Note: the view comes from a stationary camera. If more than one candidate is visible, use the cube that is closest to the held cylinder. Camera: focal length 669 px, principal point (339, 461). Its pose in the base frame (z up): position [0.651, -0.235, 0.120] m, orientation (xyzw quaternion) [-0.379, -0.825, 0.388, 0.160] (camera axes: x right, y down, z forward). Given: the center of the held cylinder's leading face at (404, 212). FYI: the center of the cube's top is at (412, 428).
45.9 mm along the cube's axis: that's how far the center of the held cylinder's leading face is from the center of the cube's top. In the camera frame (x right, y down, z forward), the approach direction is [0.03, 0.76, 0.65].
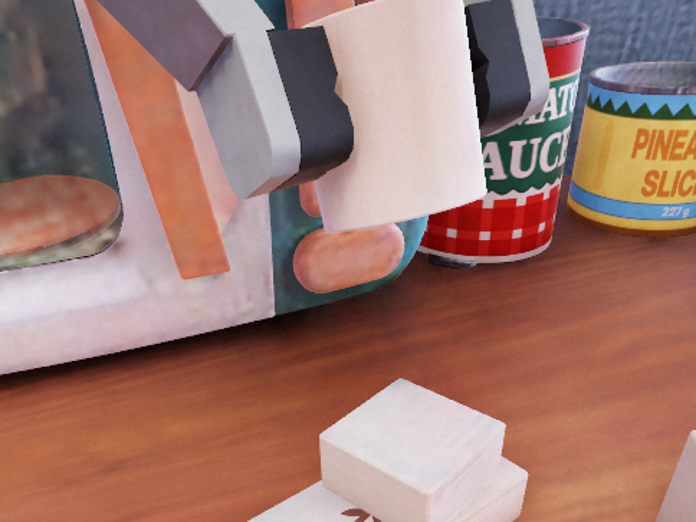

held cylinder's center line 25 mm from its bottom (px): (376, 53)
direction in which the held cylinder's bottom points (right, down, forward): [0.22, 0.89, 0.40]
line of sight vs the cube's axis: 52 degrees
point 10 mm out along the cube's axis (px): (414, 390)
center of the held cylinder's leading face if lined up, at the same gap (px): (423, 219)
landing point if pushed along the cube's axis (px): (397, 419)
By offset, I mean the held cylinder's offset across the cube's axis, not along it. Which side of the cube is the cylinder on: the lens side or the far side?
the far side
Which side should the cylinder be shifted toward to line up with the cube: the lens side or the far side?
the lens side
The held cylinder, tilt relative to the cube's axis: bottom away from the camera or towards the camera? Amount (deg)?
towards, 15 degrees
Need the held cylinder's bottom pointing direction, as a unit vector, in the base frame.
[0.07, 0.32, -0.94]
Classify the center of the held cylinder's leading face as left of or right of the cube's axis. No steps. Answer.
left
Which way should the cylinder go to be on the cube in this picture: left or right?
right
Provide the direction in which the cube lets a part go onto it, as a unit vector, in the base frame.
[0.00, 0.00, -1.00]
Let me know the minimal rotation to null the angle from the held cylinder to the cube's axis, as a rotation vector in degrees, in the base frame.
[-19, 4, 0]
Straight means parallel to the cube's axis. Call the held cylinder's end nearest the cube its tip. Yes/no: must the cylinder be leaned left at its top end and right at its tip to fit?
no
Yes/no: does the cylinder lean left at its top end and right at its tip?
yes
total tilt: 19 degrees
